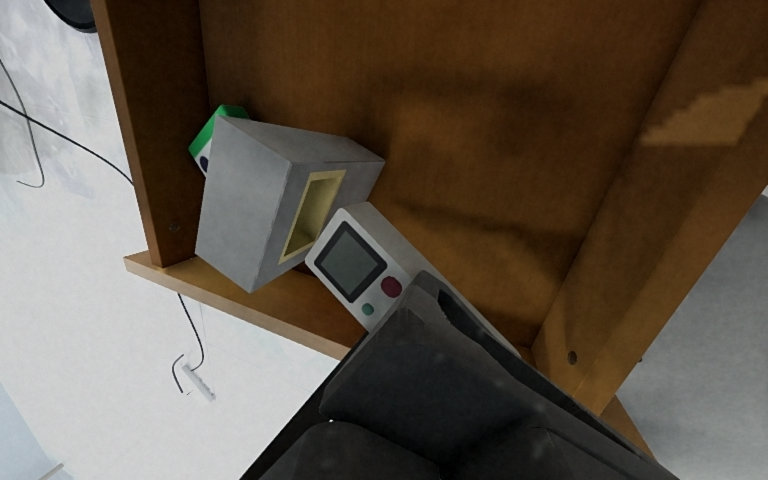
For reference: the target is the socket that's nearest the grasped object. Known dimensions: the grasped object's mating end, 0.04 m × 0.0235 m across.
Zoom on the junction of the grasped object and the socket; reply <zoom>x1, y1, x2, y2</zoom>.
<zoom>240, 110, 470, 340</zoom>
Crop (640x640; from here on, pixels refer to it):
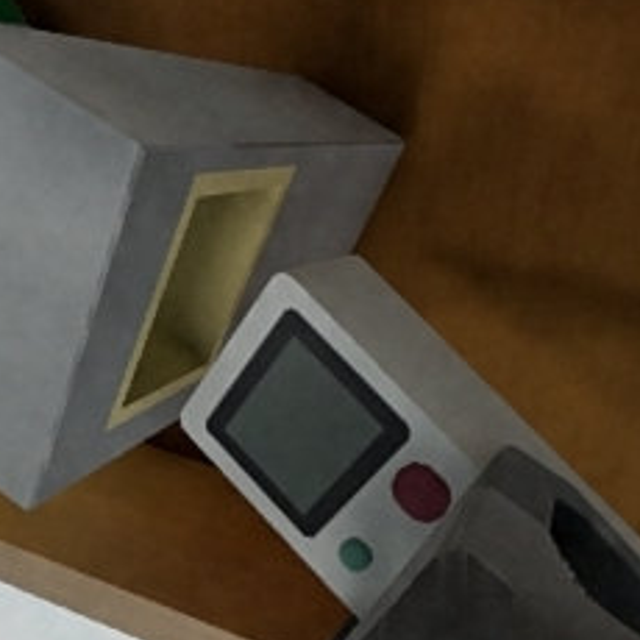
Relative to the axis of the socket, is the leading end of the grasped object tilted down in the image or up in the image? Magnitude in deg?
up, 12.2°
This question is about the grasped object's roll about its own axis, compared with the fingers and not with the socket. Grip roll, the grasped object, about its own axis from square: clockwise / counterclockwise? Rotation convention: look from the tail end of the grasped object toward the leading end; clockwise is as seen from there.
counterclockwise
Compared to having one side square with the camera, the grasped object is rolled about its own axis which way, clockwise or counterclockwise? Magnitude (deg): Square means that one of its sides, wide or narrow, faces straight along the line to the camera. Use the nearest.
counterclockwise, 35.8°
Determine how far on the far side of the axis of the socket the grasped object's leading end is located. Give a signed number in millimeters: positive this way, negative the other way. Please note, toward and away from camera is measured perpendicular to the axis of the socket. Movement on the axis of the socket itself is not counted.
+0.8
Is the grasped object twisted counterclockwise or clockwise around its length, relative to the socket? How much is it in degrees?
counterclockwise, 2.1°
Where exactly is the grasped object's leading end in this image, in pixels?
(264, 333)
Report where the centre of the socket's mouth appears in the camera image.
(203, 294)
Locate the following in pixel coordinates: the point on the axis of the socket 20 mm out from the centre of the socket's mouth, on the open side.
(289, 352)
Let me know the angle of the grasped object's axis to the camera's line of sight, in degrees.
73.1°
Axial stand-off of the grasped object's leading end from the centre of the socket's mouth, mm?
13.8 mm
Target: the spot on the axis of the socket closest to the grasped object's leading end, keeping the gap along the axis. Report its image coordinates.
(262, 334)
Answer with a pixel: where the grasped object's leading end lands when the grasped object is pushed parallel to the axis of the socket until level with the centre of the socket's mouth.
(205, 295)
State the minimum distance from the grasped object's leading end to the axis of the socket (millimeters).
0.8 mm
